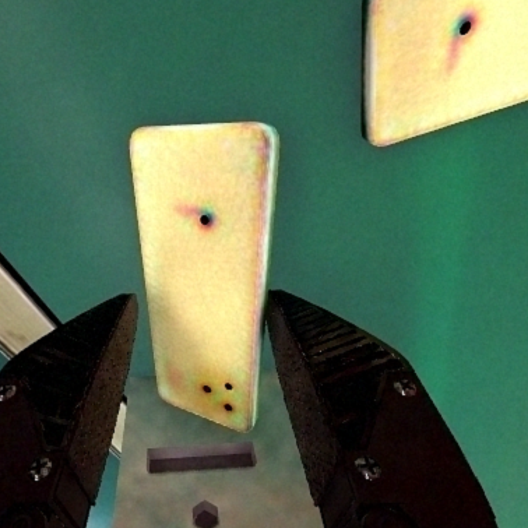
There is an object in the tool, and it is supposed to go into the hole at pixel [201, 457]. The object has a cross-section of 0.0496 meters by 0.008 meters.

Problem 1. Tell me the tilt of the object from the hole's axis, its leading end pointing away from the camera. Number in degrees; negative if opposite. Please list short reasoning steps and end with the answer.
Leading end at [205, 412]
50 mm back along its center line: [202, 324]
If it were straight, that would be at [203, 336]
The difference has a component of 13.6 px away from the camera
At about 1.71 px/mm, that's 13.6 / 1.71 = 8.0 mm
Its rear end leans asin(8.0 / 50) = 9° that way, so its leading end points towards the camera
Final answer: -9
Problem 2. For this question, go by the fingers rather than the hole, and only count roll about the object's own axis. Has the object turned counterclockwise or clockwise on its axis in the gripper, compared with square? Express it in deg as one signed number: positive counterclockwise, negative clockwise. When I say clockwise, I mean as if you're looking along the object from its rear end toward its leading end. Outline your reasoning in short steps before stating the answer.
Across its leading end, its midline runs from [165, 396] to [249, 429]
Square in the fingers, that would run from [158, 412] to [252, 411]
So it's rolled about 28° clockwise
Final answer: -28
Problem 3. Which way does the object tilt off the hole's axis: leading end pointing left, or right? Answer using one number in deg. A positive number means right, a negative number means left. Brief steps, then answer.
Leading end at [205, 412]
50 mm back along its center line: [202, 324]
If it were straight, that would be at [203, 336]
The difference has a component of 1.0 px left
At about 2.51 px/mm, that's 1.0 / 2.51 = 0.4 mm
Its rear end leans asin(0.4 / 50) = 0° that way
Final answer: 0
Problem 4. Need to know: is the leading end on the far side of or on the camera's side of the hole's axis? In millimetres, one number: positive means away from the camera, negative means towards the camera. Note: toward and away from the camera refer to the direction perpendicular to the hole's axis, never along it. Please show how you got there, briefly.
Leading end at [205, 412], hole at [201, 457]
Gap along the axis ≈ 23.6 mm
Pushed straight in, it lands at [205, 438]
Its miss has a component of 18.7 px away from the camera
Scale that way ≈ 1.88 px/mm
Offset = 18.7 / 1.88 = 9.9 mm
Final answer: 9.9
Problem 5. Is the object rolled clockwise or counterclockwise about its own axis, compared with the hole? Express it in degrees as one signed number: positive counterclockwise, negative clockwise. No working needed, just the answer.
-32
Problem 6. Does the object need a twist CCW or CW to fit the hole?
It needs a 32° twist CCW.
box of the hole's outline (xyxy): [145, 441, 257, 474]
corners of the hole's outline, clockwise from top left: [147, 448], [252, 441], [257, 466], [145, 474]
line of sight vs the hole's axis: 27°
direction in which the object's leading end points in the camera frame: [0.04, 0.88, 0.48]
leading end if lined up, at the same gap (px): [200, 431]
